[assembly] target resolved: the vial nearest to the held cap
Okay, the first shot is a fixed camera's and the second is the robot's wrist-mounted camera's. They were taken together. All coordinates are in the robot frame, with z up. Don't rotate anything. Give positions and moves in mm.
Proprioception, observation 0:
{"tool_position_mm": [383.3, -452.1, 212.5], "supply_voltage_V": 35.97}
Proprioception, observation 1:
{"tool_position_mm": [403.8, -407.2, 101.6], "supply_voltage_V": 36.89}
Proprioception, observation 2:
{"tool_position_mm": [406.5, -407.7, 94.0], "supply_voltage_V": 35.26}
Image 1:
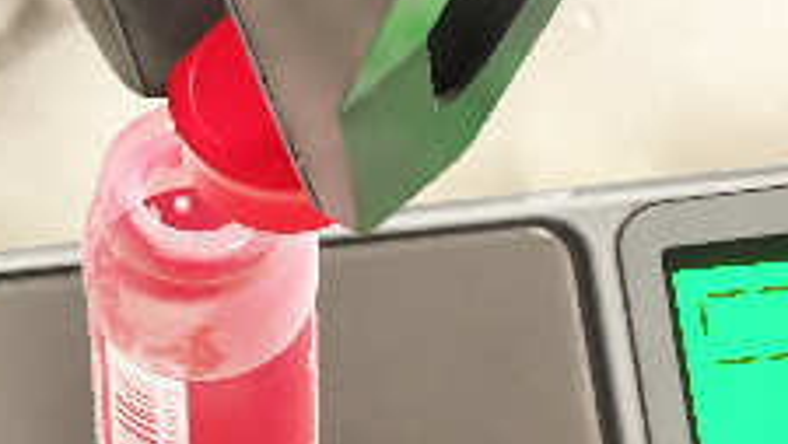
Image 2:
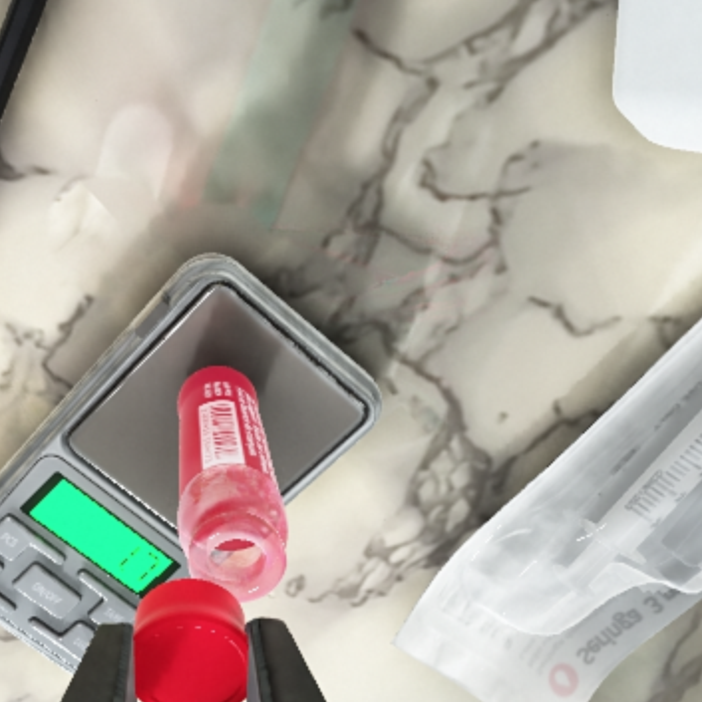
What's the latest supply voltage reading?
35.26 V
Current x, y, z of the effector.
[406.5, -407.7, 94.0]
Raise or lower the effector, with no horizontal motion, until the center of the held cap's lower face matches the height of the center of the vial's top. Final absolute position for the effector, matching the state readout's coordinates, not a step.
[406.5, -407.7, 84.1]
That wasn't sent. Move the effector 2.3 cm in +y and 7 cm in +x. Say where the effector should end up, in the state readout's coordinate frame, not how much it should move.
[476.5, -384.7, 94.0]
